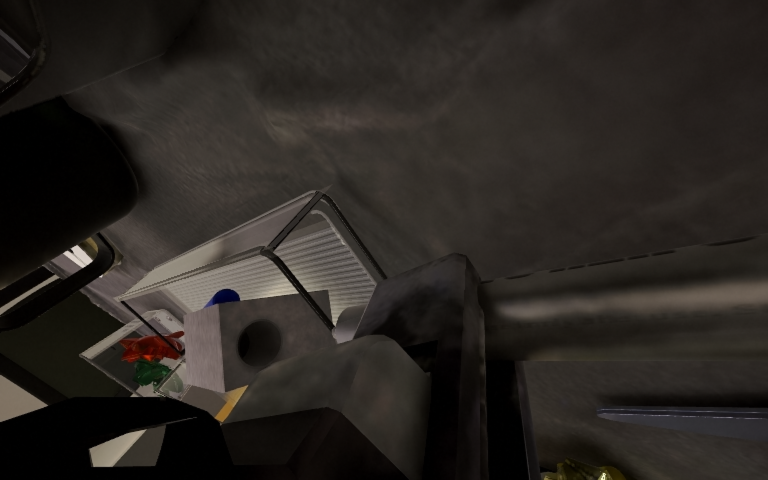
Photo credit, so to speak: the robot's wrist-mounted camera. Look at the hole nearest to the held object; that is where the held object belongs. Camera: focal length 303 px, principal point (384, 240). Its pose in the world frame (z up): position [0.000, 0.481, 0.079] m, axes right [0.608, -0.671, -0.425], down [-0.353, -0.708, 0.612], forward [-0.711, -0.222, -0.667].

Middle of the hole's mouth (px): (260, 343)
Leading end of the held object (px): (334, 332)
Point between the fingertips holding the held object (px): (443, 309)
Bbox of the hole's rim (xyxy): [237, 321, 280, 366]
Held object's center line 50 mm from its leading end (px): (521, 316)
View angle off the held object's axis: 38°
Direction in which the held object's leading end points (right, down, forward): [-0.73, 0.25, 0.63]
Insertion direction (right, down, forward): [-0.69, 0.26, 0.68]
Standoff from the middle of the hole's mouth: 50 mm
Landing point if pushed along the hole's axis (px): (258, 339)

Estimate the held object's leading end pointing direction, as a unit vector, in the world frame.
[-0.98, 0.18, 0.04]

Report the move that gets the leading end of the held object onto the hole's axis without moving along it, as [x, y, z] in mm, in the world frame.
[-0.2, -1.6, 0.7]

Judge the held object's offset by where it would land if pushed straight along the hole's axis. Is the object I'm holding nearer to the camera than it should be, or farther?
It's nearer than it should be.

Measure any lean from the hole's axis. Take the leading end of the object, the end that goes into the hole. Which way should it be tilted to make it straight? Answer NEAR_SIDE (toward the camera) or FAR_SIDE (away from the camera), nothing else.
FAR_SIDE
